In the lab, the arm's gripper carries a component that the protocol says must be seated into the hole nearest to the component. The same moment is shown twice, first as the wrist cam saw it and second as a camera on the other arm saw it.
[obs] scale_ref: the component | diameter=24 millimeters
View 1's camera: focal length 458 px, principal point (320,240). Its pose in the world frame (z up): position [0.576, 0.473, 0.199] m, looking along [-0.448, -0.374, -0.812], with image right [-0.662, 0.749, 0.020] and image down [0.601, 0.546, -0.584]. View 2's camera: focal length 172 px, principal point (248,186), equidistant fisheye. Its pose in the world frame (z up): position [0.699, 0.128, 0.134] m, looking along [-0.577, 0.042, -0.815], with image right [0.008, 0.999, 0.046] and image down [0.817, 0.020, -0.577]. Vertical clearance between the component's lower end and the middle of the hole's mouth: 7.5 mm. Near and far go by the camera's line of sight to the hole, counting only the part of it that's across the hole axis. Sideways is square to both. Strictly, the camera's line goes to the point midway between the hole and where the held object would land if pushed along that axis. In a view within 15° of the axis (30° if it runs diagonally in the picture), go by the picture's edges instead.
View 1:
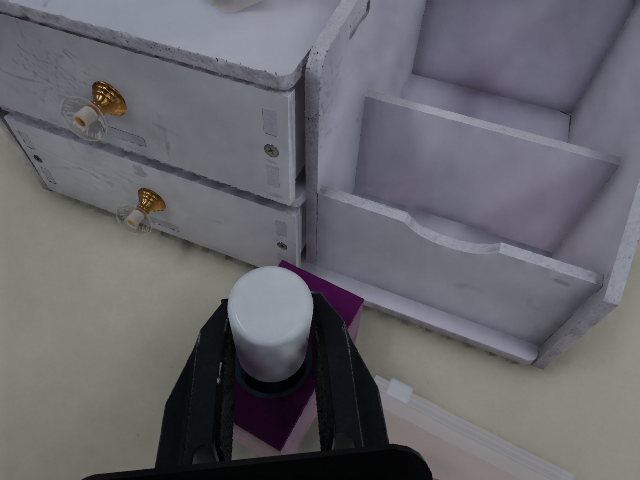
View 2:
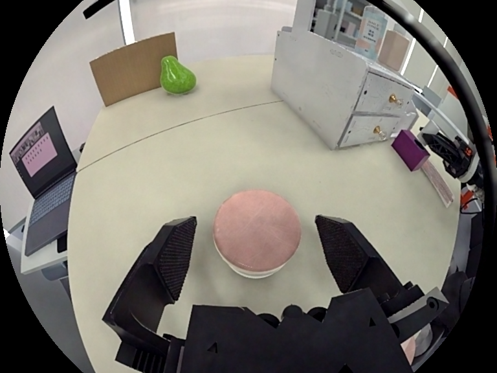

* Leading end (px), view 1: (272,347)
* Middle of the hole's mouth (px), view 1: (272,358)
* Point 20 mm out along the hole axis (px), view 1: (268,334)
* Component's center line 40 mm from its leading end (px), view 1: (270,305)
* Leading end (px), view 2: (421,141)
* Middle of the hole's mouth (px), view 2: (419,144)
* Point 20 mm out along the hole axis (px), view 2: (425,136)
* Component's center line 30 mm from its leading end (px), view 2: (431,129)
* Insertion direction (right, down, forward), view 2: [-0.05, 0.58, 0.82]
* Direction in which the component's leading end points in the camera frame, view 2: [-0.17, 0.53, 0.83]
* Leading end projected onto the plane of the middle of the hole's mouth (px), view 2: (418,144)
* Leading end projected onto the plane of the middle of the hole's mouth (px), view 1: (273,355)
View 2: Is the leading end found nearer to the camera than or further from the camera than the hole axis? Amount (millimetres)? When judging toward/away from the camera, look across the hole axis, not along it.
0.0 mm
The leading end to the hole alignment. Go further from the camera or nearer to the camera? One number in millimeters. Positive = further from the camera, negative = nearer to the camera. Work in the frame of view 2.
0.0
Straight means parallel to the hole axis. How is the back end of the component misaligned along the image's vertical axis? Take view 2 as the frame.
Tilted down
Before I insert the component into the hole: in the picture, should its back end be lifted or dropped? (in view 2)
Lifted
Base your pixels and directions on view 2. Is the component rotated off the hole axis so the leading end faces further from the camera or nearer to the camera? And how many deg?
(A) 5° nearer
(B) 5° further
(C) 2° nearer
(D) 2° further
A
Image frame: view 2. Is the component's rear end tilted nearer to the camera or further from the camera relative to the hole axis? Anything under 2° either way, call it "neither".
Further
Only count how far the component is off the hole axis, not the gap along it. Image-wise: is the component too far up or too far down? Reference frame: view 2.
Too far up
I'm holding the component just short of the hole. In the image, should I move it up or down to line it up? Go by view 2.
down
